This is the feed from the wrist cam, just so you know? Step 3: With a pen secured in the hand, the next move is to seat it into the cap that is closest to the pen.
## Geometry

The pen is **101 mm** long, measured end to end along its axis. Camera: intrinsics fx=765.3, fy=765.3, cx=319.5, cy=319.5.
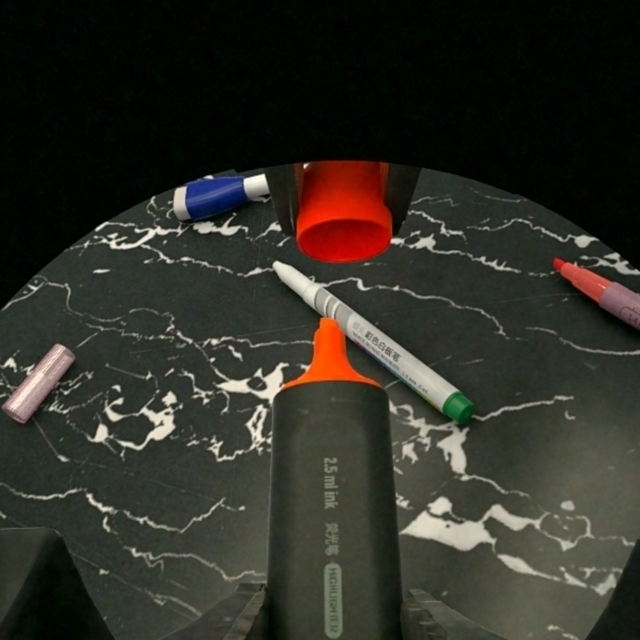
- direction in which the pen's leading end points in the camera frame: [0.00, -0.73, 0.68]
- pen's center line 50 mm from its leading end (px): (332, 486)
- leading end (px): (329, 317)
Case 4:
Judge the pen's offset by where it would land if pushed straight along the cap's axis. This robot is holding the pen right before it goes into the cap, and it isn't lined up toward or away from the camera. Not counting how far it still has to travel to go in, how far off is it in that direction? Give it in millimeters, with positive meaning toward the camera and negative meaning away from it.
-2.2 mm
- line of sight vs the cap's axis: 42 deg
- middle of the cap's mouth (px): (344, 240)
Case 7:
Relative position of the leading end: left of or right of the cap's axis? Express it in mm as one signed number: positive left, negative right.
4.4
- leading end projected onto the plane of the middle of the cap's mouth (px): (329, 246)
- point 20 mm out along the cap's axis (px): (345, 291)
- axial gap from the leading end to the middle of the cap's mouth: 27.4 mm
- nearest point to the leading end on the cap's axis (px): (345, 312)
